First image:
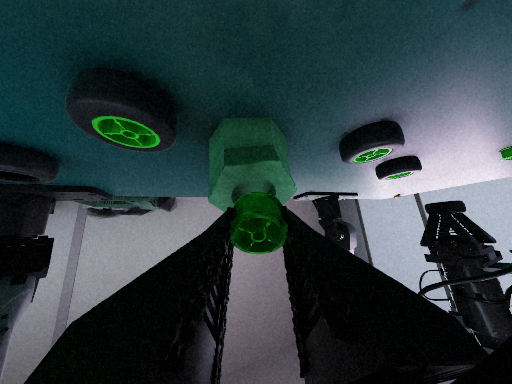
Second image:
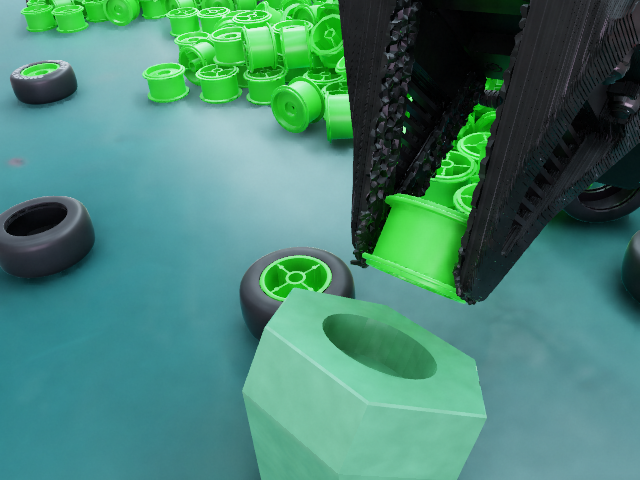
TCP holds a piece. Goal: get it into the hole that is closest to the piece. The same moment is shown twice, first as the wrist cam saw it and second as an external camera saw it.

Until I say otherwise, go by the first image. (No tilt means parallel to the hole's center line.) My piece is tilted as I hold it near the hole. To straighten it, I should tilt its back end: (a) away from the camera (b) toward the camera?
a
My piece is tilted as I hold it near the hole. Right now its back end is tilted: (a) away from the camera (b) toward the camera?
b
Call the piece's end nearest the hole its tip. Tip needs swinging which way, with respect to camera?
Toward the camera.
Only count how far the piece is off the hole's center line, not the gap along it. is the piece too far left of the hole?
no
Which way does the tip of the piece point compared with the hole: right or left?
Right
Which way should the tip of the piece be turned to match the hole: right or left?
Left
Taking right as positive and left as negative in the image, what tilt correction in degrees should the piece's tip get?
-6°
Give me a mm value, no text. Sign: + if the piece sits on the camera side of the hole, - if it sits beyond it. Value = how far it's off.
5.0
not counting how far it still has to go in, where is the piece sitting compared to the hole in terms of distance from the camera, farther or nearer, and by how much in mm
nearer, 5.0 mm
